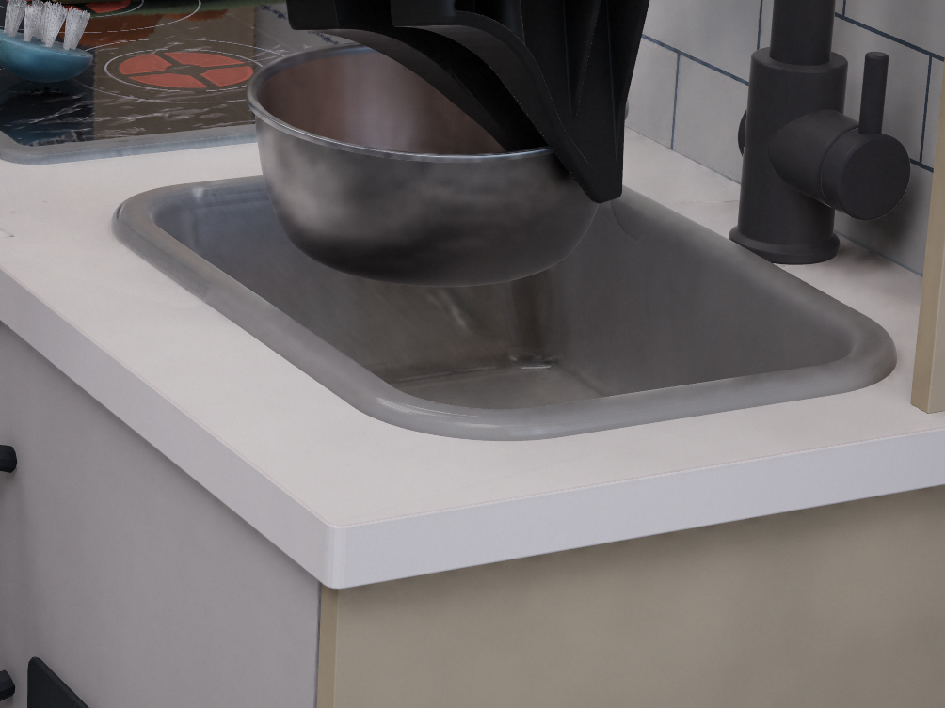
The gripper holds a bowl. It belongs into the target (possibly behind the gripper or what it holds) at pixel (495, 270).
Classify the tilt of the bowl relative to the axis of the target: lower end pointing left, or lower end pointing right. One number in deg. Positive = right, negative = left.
1

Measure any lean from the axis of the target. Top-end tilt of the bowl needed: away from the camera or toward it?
The top end needs tilting 2° away from the camera.

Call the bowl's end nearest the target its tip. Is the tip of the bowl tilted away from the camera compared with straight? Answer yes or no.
yes
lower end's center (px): (432, 243)
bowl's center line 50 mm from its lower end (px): (437, 93)
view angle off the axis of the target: 72°
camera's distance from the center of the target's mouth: 112.4 cm
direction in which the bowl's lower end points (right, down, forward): [-0.04, 0.93, 0.36]
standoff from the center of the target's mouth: 8 mm
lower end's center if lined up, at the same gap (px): (496, 247)
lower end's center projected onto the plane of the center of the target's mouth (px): (430, 266)
